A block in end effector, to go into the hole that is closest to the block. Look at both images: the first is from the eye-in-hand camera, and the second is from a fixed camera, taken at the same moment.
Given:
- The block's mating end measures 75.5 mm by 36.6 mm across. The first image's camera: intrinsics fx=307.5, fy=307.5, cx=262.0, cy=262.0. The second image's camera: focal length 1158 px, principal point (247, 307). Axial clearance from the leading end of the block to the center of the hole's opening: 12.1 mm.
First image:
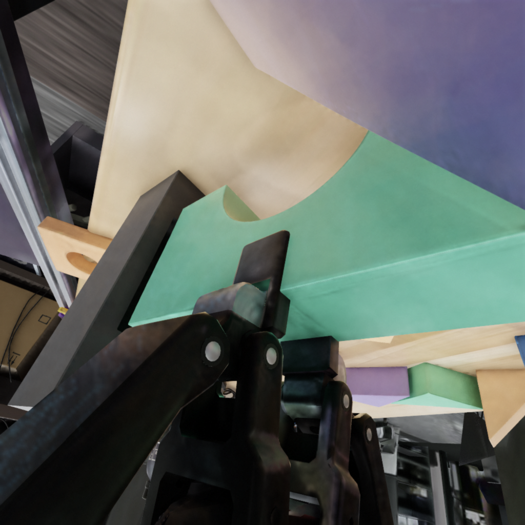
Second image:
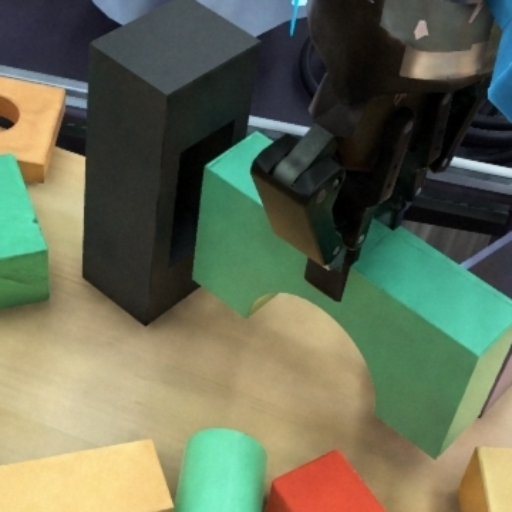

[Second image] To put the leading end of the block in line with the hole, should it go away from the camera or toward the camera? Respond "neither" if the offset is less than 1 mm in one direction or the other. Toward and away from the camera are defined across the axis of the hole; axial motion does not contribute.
Toward
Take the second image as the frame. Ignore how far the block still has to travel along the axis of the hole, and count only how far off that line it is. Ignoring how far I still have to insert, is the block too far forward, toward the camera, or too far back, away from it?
It's too far back.
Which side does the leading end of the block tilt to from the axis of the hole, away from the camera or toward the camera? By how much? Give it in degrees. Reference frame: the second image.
0 degrees
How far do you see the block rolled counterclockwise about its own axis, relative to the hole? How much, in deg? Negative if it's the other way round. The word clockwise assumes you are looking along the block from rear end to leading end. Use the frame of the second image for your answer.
1
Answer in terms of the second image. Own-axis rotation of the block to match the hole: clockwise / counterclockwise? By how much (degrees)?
1 degree clockwise
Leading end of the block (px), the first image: (184, 277)
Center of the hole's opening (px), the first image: (175, 283)
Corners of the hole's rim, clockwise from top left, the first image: (174, 216), (215, 252), (176, 359), (116, 329)
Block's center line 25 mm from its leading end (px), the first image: (215, 266)
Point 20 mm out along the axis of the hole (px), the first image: (197, 276)
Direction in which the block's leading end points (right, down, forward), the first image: [-0.78, 0.24, 0.58]
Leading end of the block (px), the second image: (222, 206)
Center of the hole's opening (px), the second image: (200, 196)
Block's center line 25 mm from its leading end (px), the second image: (261, 234)
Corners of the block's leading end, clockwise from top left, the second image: (203, 164), (256, 129), (239, 243), (190, 278)
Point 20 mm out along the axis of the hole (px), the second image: (231, 218)
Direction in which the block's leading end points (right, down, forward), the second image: [-0.74, -0.55, 0.38]
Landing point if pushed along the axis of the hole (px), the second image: (204, 193)
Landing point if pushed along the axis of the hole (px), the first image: (171, 281)
